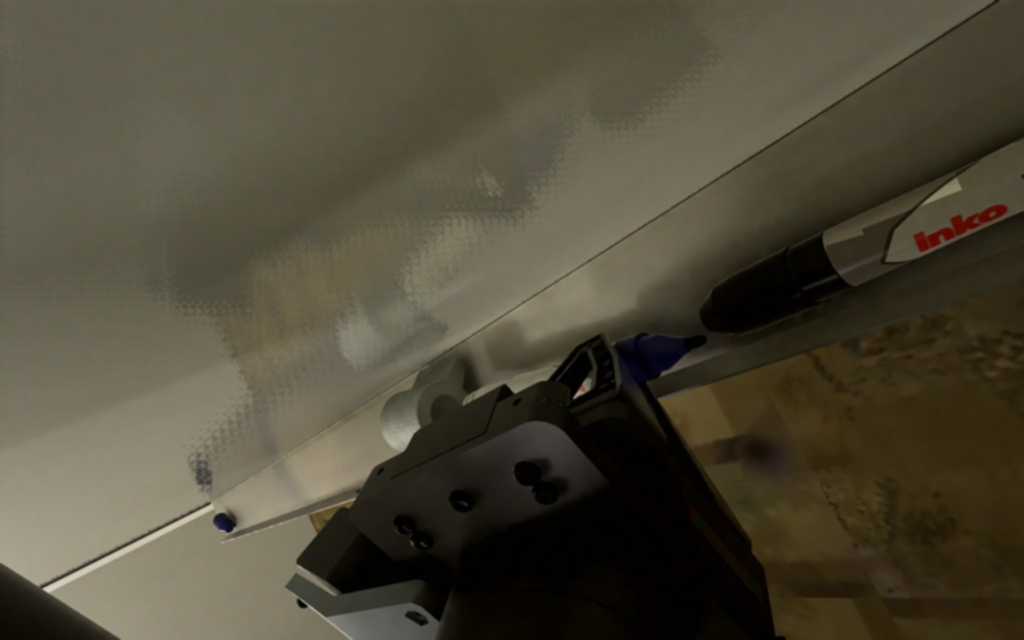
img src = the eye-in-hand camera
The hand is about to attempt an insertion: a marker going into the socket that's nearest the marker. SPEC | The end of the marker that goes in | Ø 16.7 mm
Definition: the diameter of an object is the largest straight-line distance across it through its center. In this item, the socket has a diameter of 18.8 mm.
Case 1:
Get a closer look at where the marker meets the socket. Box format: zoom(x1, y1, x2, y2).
zoom(400, 370, 500, 470)
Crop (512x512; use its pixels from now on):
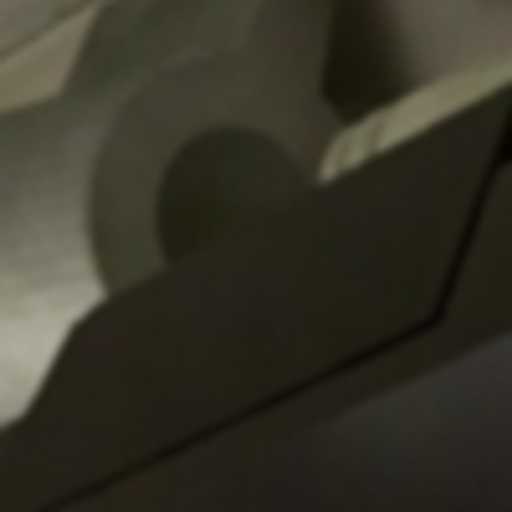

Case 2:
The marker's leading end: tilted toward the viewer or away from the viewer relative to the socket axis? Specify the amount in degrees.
2° toward

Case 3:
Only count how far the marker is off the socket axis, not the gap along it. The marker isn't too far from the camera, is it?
Yes, it is.

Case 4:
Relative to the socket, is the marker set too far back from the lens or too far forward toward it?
Too far back from the lens, 4.9 mm.
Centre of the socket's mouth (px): x=237, y=220
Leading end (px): x=374, y=191
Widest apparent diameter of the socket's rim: 192 px
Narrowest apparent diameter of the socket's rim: 159 px
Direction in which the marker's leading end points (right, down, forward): [-0.65, 0.29, 0.70]
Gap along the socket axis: 16.4 mm
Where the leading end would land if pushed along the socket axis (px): x=278, y=212
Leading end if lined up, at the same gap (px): x=332, y=199
